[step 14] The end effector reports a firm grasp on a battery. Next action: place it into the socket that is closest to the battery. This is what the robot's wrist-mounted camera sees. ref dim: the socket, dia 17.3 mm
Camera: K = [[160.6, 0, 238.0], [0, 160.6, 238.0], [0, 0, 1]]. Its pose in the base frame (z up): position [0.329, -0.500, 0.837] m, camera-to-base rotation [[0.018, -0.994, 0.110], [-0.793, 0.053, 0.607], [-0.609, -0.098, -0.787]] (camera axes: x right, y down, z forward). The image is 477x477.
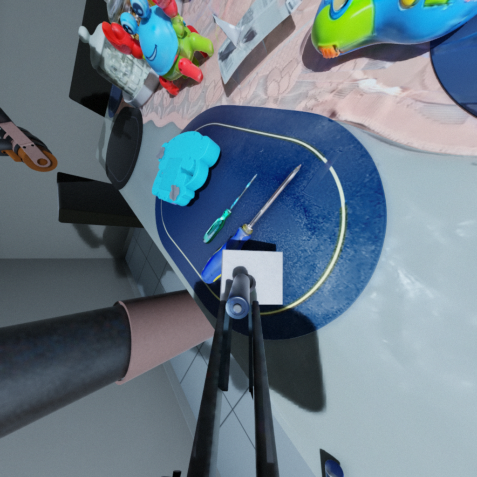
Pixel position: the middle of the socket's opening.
[246, 283]

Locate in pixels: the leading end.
[241, 281]

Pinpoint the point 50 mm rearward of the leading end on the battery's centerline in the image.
[237, 308]

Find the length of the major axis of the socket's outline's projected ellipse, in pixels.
19 px

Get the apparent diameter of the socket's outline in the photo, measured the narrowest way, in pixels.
18 px

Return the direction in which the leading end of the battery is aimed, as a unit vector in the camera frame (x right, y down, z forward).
[0.07, -0.05, 1.00]

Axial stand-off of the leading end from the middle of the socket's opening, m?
Hard to tell when looking along the axis: probably 0.0030 to 0.0200 m. A look from the side would settle it.

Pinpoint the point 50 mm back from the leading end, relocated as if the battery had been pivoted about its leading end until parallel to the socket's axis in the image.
[254, 294]

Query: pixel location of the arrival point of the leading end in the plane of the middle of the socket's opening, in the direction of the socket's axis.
[240, 280]

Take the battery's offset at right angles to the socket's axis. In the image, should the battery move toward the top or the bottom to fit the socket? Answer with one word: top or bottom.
bottom

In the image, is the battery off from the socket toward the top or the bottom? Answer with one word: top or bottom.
top

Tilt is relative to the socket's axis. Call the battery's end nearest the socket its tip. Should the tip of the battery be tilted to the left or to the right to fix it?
The tip should be tilted to the left.

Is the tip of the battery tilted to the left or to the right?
The tip is tilted to the right.

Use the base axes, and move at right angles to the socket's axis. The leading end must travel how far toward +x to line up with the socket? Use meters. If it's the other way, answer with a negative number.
-0.0032

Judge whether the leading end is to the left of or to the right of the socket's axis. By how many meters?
left, 0.0056 m

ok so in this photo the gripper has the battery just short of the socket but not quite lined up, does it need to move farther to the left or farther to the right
farther to the right

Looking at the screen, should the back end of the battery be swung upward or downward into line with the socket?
upward

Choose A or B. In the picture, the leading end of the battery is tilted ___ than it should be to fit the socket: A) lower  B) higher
B

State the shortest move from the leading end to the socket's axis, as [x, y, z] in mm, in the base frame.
[-3.2, -4.0, -4.0]

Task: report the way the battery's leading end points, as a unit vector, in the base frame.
[0.16, 0.54, -0.82]
